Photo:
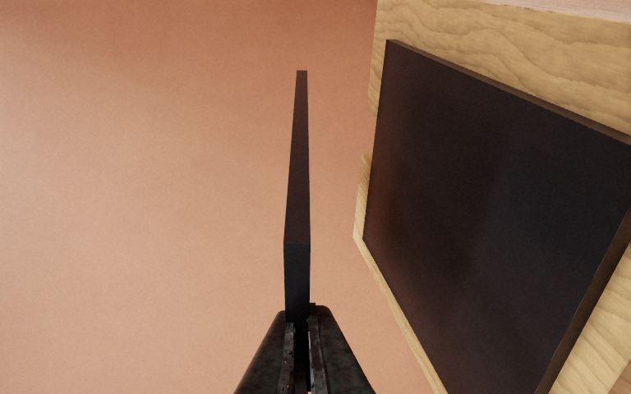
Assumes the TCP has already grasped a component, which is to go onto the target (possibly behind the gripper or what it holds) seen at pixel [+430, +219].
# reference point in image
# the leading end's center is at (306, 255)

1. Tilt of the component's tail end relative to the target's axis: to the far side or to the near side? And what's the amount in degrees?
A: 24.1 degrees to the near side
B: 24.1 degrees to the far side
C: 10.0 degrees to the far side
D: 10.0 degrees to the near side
C
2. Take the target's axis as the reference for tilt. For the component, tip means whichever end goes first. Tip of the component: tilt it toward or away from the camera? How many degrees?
Away, 10.0°
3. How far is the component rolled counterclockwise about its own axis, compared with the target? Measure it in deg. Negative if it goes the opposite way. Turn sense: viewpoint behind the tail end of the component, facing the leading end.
-0.9
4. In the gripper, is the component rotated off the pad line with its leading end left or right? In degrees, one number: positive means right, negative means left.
89.8
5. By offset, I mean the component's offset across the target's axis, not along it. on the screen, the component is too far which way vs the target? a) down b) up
a
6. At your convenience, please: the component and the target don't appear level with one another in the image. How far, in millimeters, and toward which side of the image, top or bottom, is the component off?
Toward the bottom, 8.5 mm
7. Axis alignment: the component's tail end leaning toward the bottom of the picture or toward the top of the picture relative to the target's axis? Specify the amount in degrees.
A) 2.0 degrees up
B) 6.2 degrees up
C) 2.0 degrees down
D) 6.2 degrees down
B
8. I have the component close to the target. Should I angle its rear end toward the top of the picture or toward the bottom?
Bottom
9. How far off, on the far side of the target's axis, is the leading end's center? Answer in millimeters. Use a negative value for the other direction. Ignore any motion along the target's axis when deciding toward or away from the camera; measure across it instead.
14.1
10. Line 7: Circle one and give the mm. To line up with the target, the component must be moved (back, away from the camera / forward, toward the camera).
Forward, toward the camera, 14.1 mm
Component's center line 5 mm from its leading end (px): (294, 255)
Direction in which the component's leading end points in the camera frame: [1.00, 0.01, 0.03]
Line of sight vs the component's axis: 89.5 degrees
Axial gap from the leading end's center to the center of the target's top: 47.3 mm
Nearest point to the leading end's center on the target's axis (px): (311, 231)
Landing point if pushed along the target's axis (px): (417, 242)
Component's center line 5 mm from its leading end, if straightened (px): (294, 256)
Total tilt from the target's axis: 11.7 degrees
